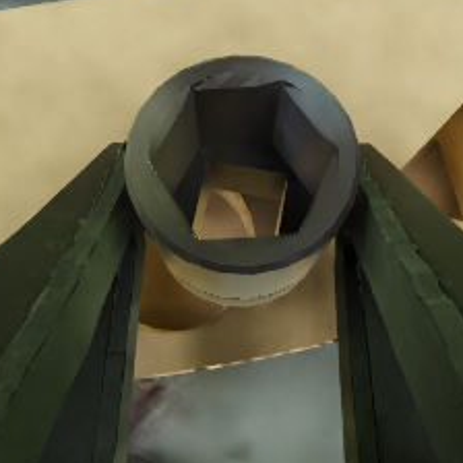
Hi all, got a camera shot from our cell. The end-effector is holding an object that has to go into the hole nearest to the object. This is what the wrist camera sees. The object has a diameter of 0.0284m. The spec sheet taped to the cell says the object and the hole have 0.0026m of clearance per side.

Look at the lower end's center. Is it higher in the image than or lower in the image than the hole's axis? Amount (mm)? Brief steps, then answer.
Lower end at (239, 227), hole at (161, 242)
Gap along the axis ≈ 4.3 mm
Pushed straight in, it lands at (238, 231)
Its miss has a component of 12.8 px toward the top of the picture
Scale that way ≈ 5.36 px/mm
Offset = 12.8 / 5.36 = 2.4 mm
Answer: Higher, 2.4 mm

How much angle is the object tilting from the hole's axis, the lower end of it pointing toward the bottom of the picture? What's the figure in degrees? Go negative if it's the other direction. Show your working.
Lower end at (239, 227)
30 mm back along its center line: (242, 176)
If it were straight, that would be at (241, 195)
The difference has a component of 19.5 px toward the top of the picture
At about 7.41 px/mm, that's 19.5 / 7.41 = 2.6 mm
Its back end leans asin(2.6 / 30) = 5° that way, so its lower end points toward the bottom of the picture
Answer: +5

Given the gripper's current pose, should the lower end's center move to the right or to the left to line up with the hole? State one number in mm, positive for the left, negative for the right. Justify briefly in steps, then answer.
Lower end at (239, 227), hole at (161, 242)
Gap along the axis ≈ 4.3 mm
Pushed straight in, it lands at (238, 231)
Its miss has a component of 77.4 px to the right
Scale that way ≈ 5.59 px/mm
Offset = 77.4 / 5.59 = 13.8 mm
Answer: +13.8
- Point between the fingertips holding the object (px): (241, 175)
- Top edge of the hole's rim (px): (164, 153)
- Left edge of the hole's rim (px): (69, 236)
